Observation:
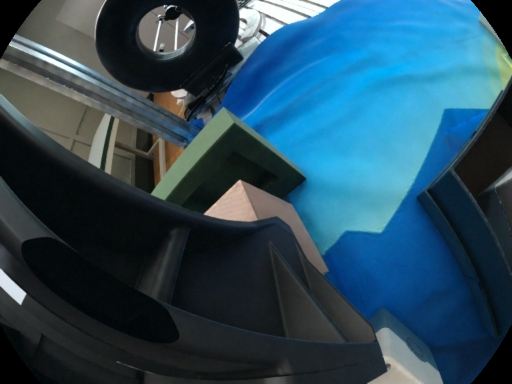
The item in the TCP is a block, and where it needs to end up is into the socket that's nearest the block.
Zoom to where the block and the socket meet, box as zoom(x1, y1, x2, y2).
zoom(120, 60, 330, 270)
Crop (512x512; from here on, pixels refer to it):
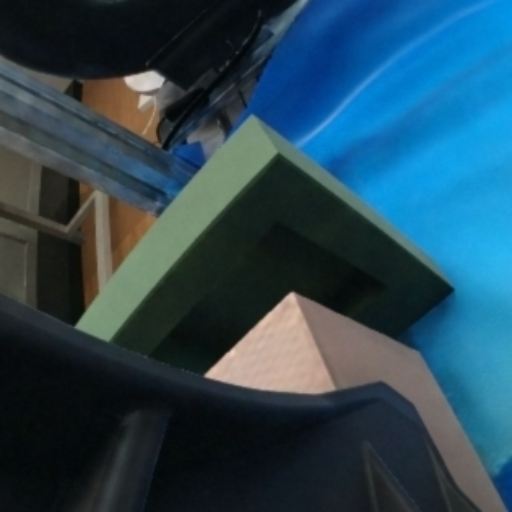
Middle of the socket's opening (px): [274, 320]
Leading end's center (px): [294, 386]
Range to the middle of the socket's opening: 15.2 cm
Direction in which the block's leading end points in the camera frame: [-0.36, -0.74, 0.57]
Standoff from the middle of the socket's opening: 23.1 mm
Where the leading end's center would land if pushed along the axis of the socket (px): [265, 325]
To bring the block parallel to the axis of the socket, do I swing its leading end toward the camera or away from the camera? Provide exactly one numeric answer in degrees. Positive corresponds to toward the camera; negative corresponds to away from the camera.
5.3
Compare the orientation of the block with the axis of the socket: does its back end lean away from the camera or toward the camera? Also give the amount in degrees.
Toward, 5.3 degrees
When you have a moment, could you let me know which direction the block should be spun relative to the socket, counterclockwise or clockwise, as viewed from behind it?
Clockwise
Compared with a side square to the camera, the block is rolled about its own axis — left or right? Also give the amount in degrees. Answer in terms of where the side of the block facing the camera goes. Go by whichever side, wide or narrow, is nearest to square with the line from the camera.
Left, 34.0 degrees
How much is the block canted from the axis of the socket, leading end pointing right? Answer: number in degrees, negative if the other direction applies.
3.9
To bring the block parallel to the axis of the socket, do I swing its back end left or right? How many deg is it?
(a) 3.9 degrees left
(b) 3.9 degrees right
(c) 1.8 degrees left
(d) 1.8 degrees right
b
